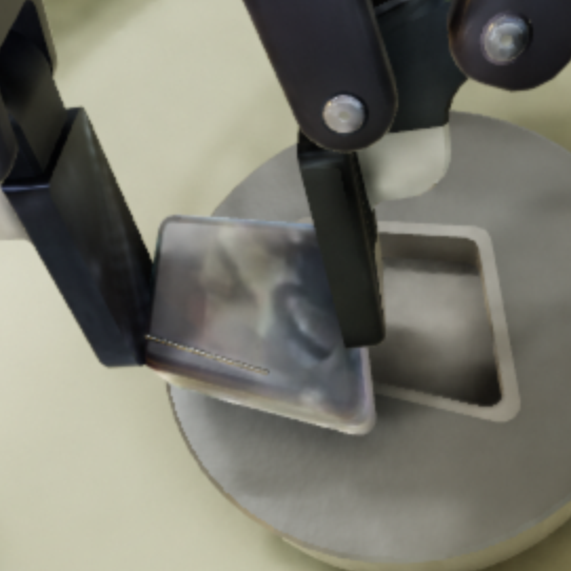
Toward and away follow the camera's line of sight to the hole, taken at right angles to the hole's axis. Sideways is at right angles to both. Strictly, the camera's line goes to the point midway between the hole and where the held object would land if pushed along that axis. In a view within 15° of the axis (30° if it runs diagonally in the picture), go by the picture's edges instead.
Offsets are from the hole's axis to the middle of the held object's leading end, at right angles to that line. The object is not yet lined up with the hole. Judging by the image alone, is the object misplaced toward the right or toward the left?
Toward the left
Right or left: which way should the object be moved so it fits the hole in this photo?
right
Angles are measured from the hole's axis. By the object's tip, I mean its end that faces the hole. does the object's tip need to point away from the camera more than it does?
no
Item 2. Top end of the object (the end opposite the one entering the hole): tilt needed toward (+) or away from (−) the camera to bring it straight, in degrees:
-4.1°
